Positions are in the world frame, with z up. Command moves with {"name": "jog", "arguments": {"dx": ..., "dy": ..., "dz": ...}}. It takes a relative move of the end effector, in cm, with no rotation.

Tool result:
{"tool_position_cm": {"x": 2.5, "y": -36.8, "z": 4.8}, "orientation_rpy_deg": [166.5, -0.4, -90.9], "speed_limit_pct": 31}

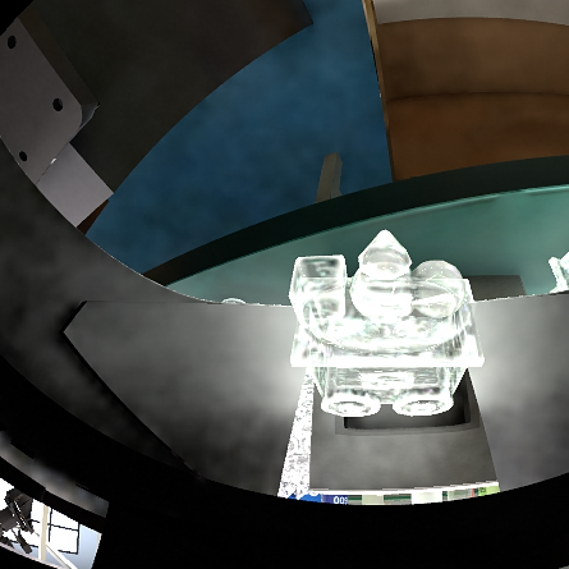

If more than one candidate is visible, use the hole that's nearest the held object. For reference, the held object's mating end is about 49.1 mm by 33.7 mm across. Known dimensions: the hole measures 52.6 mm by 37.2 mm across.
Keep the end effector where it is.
{"name": "jog", "arguments": {"dx": 0.0, "dy": 0.0, "dz": 0.0}}
